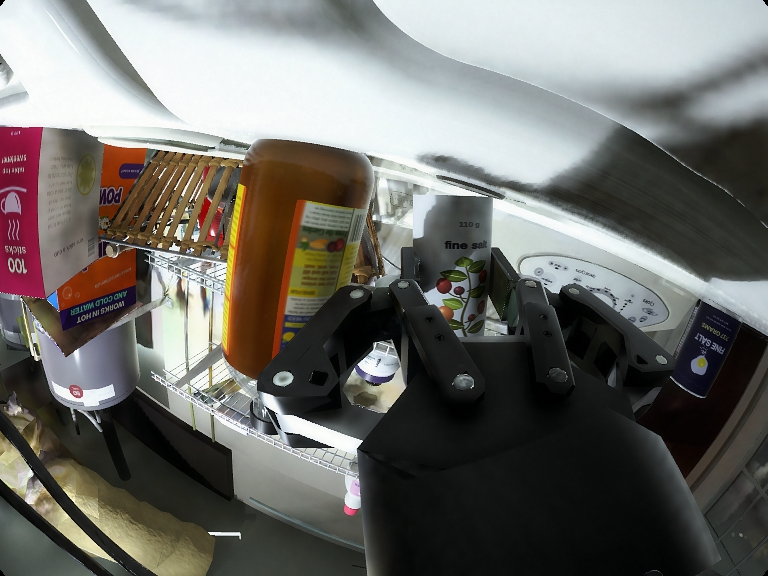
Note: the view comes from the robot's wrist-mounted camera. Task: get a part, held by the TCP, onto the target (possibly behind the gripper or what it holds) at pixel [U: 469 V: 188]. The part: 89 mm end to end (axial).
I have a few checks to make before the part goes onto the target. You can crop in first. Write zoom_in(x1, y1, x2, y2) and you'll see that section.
zoom_in(330, 110, 590, 370)
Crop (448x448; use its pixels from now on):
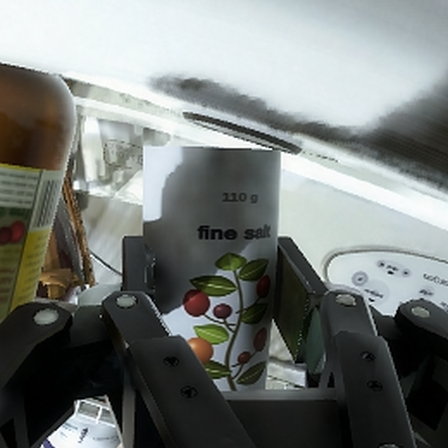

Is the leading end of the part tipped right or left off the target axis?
left

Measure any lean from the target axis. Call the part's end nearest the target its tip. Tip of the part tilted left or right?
Left
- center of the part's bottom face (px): (212, 146)
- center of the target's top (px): (241, 135)
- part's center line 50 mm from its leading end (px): (207, 312)
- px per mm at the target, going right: 3.1
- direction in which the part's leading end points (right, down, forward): [-0.01, -0.96, -0.28]
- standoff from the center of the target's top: 7 mm
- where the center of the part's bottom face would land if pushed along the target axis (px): (218, 124)
